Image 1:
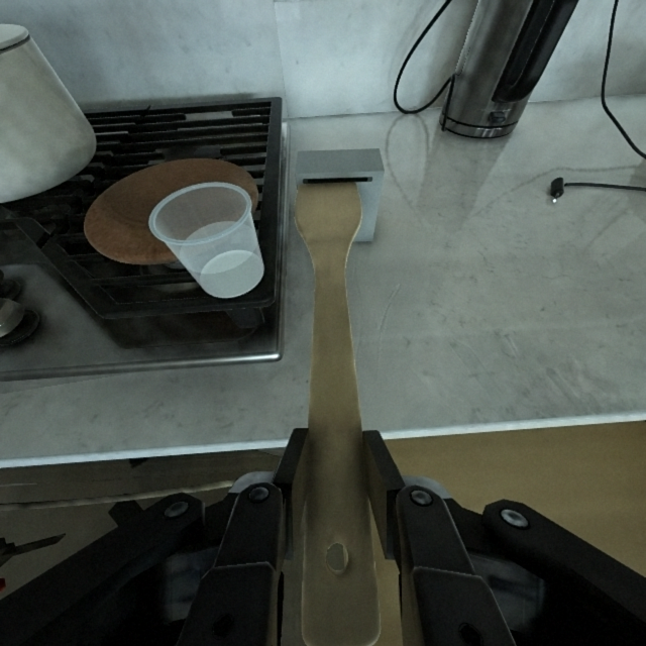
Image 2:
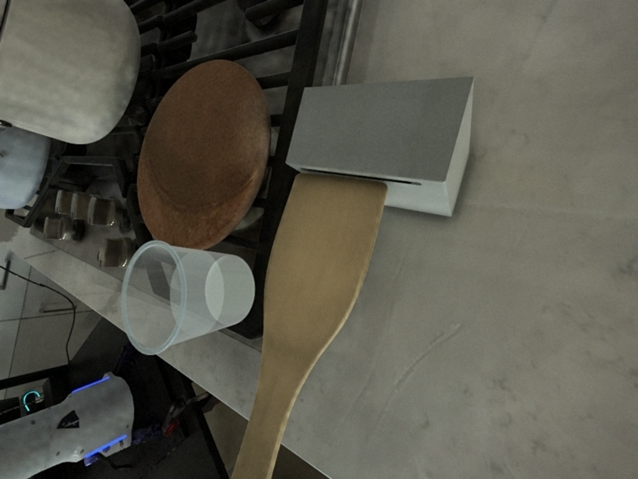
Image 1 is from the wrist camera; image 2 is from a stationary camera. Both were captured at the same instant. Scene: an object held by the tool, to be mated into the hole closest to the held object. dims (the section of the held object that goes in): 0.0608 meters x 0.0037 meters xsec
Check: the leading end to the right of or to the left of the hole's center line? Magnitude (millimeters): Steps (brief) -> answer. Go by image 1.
Leading end at (327, 184), hole at (337, 180)
Gap along the axis ≈ 0.6 mm
Pushed straight in, it lands at (327, 183)
Its miss has a component of 10.5 px to the left
Scale that way ≈ 0.98 px/mm
Offset = 10.5 / 0.98 = 10.7 mm
Answer: 10.7 mm left
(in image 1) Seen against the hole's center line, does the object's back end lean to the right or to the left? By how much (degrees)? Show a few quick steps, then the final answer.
Leading end at (327, 184)
50 mm back along its center line: (327, 210)
If it were straight, that would be at (327, 214)
The difference has a component of 1.0 px to the right
At about 1.1 px/mm, that's 1.0 / 1.1 = 0.9 mm
Its back end leans asin(0.9 / 50) = 1° that way, so its leading end points to the left
Answer: 1 deg right
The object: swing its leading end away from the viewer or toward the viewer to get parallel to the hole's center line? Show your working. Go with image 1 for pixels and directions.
Leading end at (327, 184)
50 mm back along its center line: (327, 210)
If it were straight, that would be at (327, 214)
The difference has a component of 3.8 px toward the viewer
At about 1.0 px/mm, that's 3.8 / 1.0 = 3.8 mm
Its back end leans asin(3.8 / 50) = 4° that way, so its leading end points away from the viewer
Answer: Toward
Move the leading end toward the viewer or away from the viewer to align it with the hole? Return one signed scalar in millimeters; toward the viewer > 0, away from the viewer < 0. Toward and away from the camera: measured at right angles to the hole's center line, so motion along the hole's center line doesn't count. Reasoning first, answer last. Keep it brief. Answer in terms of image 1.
Image 1: leading end at (327, 184), hole at (337, 180)
Image 2: leading end at (339, 176), hole at (354, 175)
Let g be the gap along the axis, d the offset away from image 1's camera, and s the offset to the right in image 1
s ≈ -10.7 mm
In image 1 it looks 2.5 mm out along the axis: 0.47 g + 0.88 d + 0.03 s = 2.5
In image 2 it looks 2.3 mm out along the axis: 0.97 g + 0.21 d - 0.11 s = 2.3
Solving: g = 0.5 mm, d = 2.9 mm
Answer: +2.9
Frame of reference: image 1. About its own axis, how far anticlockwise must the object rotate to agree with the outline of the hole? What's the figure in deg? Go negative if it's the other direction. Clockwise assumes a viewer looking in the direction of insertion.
-1
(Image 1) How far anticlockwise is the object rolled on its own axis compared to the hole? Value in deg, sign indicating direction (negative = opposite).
+1
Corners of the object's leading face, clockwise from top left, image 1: (300, 183), (353, 181), (353, 184), (300, 186)
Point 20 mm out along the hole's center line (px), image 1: (337, 191)
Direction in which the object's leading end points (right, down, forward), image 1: [-0.01, -0.81, 0.59]
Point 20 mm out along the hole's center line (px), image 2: (344, 211)
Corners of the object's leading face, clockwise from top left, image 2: (299, 171), (384, 180), (385, 182), (302, 173)
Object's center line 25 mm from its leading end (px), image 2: (327, 218)
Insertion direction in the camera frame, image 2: [0.25, -0.97, -0.03]
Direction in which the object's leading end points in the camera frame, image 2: [0.28, -0.96, 0.04]
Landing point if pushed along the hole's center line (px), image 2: (339, 175)
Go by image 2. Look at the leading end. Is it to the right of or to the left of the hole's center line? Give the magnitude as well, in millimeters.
8.0 mm left
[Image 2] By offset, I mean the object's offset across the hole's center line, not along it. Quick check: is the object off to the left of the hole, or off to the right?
It's off to the left.
